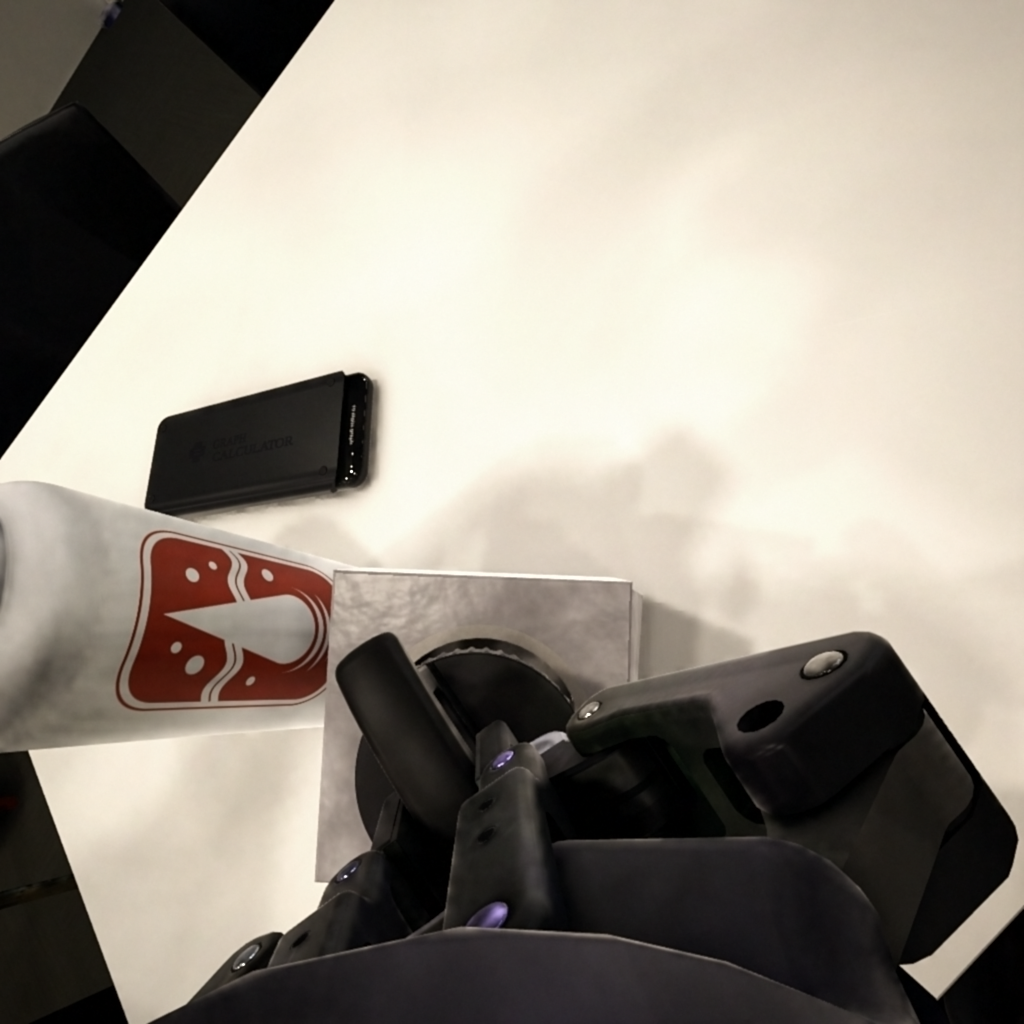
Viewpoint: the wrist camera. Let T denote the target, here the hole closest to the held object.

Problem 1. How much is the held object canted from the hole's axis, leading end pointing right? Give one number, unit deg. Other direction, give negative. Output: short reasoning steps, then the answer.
Leading end at [474, 753]
30 mm back along its center line: [473, 781]
If it were straight, that would be at [468, 788]
The difference has a component of 3.8 px right
At about 3.62 px/mm, that's 3.8 / 3.62 = 1.0 mm
Its rear end leans asin(1.0 / 30) = 2° that way, so its leading end points left
Final answer: -2

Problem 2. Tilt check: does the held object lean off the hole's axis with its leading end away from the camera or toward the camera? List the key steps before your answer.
If it were straight, the held object would be seen about 18° from end-on
It's seen about 14° from end-on
Its rear end leans 18 - 14 = 4° toward the camera, so its leading end points away from the camera
Final answer: away

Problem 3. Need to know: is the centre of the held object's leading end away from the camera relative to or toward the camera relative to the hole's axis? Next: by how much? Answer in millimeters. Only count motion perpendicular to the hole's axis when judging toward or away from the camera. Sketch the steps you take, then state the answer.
Leading end at [474, 753], hole at [479, 742]
Gap along the axis ≈ 15.3 mm
Pushed straight in, it lands at [477, 739]
Its miss has a component of 2.3 px toward the camera
Scale that way ≈ 2.93 px/mm
Offset = 2.3 / 2.93 = 0.8 mm
Final answer: 0.8 mm toward
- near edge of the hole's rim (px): [498, 639]
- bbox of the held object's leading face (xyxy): [369, 647, 577, 863]
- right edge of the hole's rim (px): [581, 761]
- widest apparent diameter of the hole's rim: 211 px
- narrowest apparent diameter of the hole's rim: 204 px
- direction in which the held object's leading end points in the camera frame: [-0.05, 0.13, 0.99]
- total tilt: 4 deg
